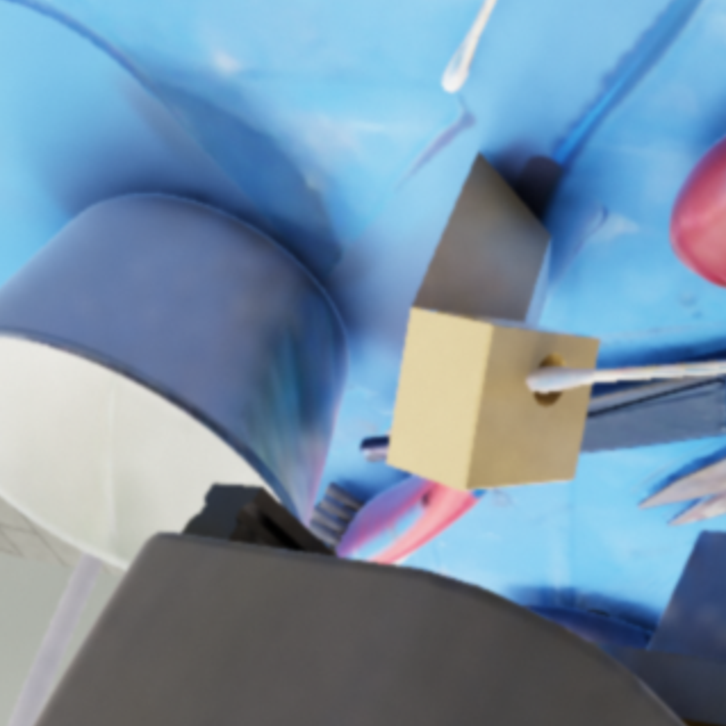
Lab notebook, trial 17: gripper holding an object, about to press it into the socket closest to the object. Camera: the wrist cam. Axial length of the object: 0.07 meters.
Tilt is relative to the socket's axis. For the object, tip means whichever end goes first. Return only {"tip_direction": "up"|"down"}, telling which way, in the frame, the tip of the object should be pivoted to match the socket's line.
{"tip_direction": "up"}
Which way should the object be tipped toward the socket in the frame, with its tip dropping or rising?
rising
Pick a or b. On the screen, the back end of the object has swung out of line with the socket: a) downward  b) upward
b
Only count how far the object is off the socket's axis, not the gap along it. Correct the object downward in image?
No
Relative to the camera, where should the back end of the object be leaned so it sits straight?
Away from the camera
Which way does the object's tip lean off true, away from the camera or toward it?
Away
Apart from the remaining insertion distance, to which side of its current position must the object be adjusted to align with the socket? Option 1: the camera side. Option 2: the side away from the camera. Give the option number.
2
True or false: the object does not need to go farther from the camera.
False
